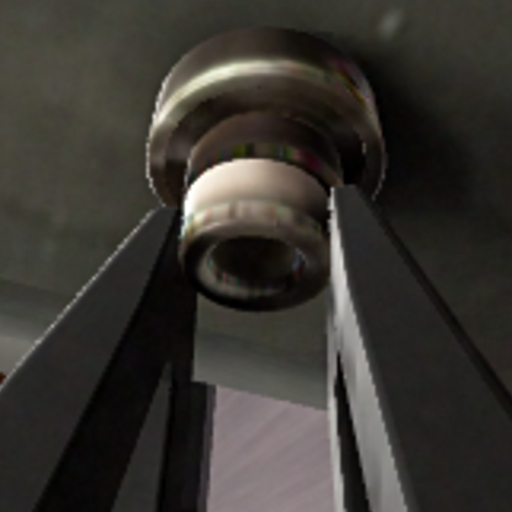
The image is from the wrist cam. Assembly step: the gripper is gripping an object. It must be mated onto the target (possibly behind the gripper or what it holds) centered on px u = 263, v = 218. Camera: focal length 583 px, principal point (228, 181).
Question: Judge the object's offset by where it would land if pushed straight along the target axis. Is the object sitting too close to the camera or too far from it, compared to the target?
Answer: Too close
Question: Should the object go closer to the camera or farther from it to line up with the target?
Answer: Farther
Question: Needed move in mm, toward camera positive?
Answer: -3.0 mm
